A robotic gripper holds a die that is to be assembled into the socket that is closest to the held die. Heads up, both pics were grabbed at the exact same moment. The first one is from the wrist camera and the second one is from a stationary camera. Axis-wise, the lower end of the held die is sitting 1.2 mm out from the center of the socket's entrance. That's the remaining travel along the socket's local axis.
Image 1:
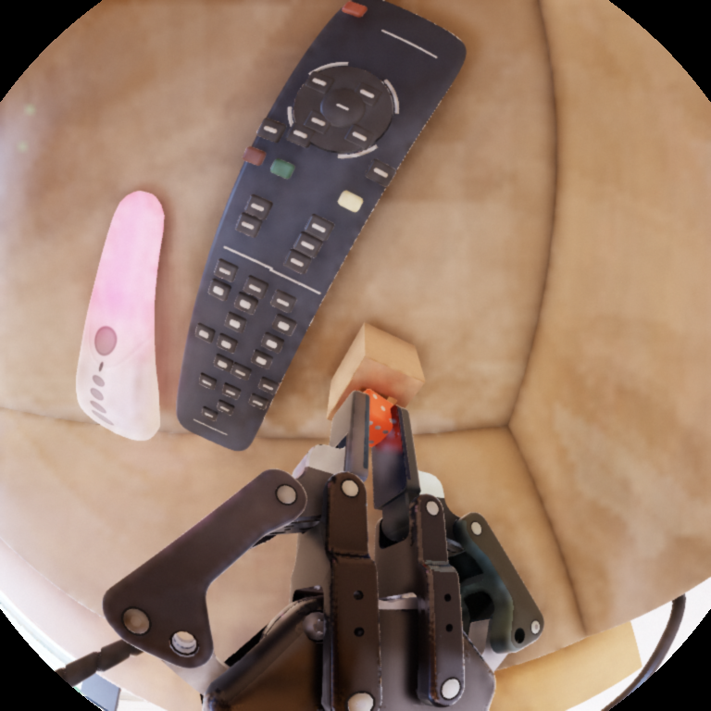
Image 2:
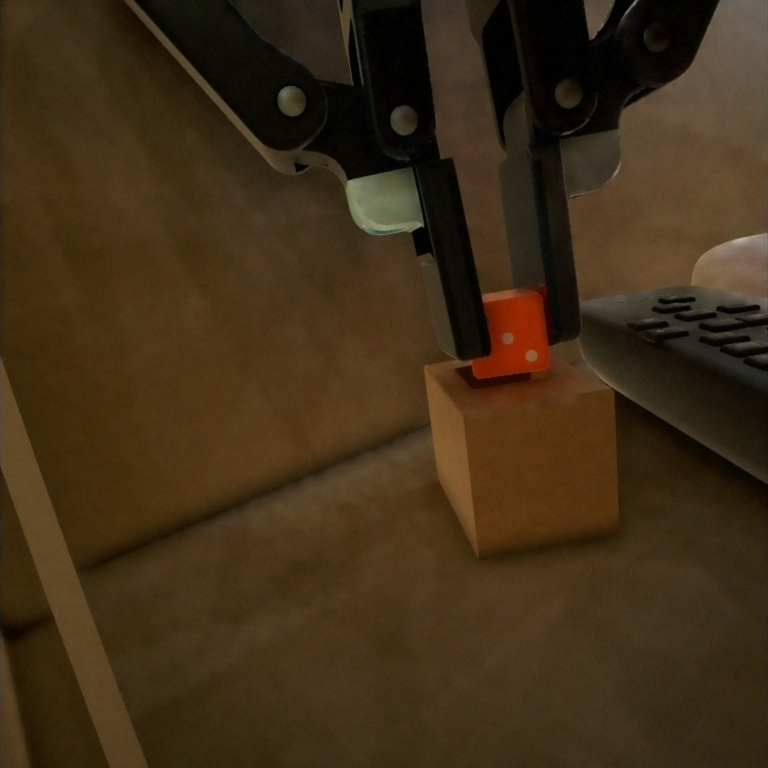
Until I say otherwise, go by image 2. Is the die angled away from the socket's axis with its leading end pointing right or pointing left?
right
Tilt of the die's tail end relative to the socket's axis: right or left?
left
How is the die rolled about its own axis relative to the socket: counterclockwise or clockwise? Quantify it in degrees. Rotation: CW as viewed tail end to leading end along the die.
14° clockwise
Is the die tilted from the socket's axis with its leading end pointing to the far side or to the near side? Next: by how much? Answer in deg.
2° to the near side
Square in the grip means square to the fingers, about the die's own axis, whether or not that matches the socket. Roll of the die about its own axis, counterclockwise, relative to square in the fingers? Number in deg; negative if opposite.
-13
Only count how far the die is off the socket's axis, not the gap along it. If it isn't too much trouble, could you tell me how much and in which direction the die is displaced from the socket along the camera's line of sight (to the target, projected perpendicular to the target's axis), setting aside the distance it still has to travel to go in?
1.1 mm toward the camera
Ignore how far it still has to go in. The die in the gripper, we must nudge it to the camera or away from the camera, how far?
Away from the camera, 1.1 mm.
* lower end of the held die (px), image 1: x=369, y=405
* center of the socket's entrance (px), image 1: x=370, y=406
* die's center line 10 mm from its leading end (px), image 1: x=370, y=422
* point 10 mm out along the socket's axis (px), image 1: x=370, y=423
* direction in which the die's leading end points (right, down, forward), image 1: [0.01, -0.58, 0.82]
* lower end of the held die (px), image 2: x=509, y=367
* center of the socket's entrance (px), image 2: x=502, y=371
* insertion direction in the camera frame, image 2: [0.14, 0.95, 0.28]
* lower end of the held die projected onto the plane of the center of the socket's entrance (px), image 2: x=510, y=372
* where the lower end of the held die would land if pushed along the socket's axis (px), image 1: x=369, y=403
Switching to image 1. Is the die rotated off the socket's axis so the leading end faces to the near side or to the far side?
near side
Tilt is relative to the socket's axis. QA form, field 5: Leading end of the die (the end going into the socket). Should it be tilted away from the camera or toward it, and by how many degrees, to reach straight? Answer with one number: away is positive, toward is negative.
3°
